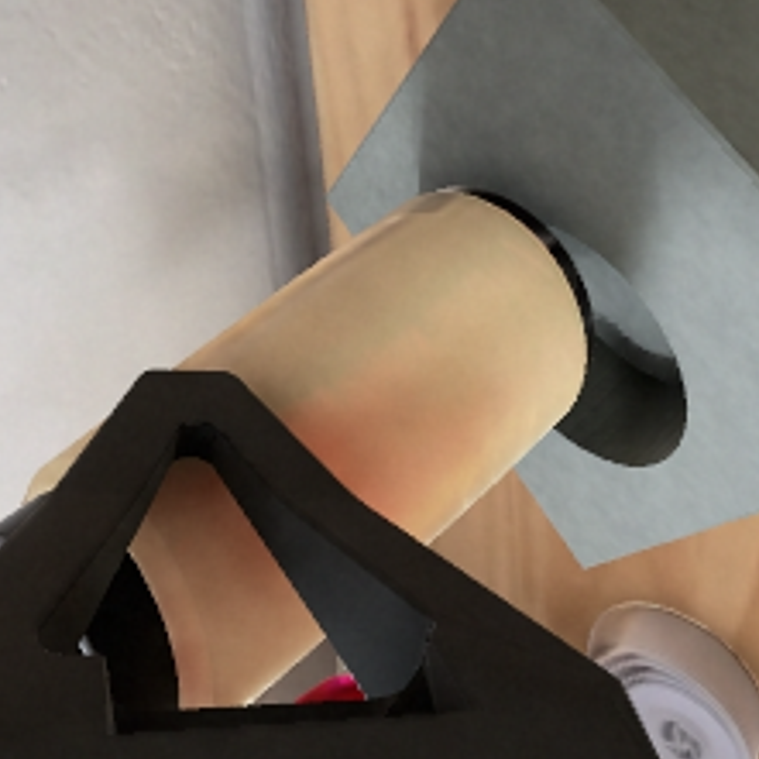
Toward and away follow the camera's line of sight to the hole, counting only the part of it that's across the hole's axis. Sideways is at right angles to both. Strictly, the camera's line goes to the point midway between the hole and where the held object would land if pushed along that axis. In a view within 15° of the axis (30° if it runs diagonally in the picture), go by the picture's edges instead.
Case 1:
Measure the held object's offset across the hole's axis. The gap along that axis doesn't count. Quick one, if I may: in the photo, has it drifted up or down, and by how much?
Up, 17 mm

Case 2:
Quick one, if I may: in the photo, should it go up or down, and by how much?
Down, 17 mm

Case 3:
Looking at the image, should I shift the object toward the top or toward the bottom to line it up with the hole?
Shift it toward the bottom of the image.

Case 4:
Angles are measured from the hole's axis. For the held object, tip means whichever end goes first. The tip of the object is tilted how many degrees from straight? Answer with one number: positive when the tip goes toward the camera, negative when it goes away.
-15.8°

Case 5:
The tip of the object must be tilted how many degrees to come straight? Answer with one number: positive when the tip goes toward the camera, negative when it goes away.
+15.8°

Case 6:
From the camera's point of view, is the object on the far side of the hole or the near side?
The far side
